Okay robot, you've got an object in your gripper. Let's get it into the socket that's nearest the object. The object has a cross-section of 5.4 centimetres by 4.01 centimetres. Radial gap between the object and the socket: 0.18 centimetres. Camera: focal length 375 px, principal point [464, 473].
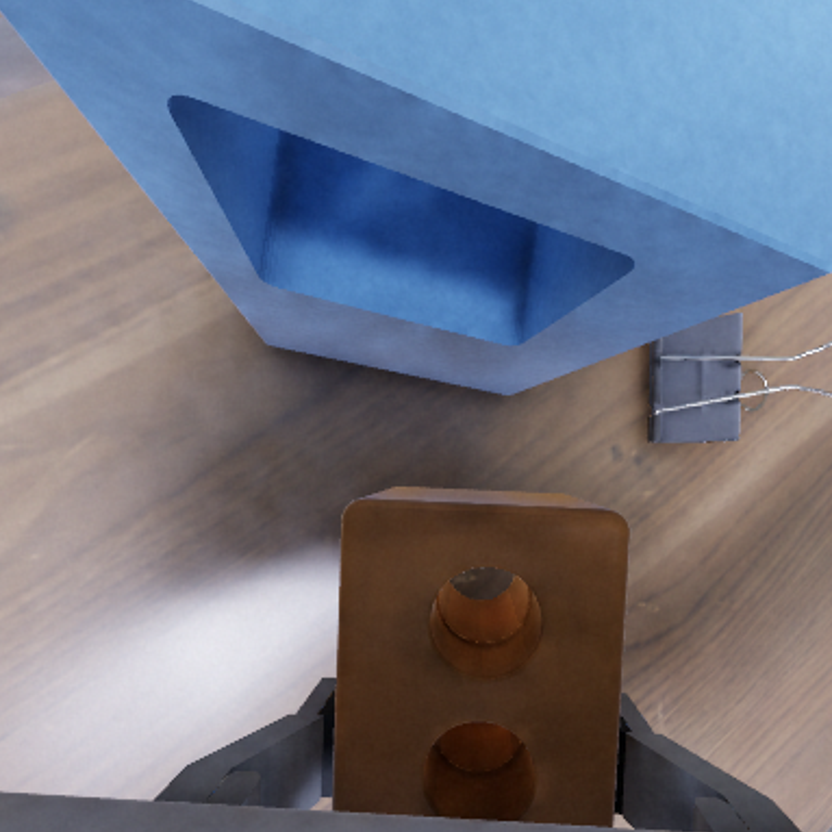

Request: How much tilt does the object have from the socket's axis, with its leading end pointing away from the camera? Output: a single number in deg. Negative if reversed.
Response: -1
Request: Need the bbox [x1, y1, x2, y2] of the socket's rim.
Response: [153, 83, 645, 347]
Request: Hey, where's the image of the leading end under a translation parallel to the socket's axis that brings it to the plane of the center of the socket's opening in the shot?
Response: [506, 336]
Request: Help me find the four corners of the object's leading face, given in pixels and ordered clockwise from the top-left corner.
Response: [343, 498], [390, 485], [572, 493], [630, 511]
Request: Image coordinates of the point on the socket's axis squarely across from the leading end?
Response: [386, 489]
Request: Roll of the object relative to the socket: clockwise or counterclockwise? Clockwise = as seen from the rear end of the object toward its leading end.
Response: Counterclockwise
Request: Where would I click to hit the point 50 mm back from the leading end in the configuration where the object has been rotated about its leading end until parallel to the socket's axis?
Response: [452, 706]
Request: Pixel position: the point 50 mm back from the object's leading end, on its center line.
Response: [473, 705]
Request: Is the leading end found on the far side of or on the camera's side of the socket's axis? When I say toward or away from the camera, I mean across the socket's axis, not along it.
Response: Far side
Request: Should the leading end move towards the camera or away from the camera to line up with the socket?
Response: Towards
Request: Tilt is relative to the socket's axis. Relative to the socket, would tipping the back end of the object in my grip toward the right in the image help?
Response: No
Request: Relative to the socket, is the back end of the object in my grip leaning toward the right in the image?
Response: Yes
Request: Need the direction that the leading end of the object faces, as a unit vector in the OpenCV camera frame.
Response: [0.04, -1.00, -0.03]
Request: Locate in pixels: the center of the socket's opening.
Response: [416, 275]
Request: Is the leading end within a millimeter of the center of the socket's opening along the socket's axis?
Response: No
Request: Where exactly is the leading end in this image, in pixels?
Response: [483, 495]
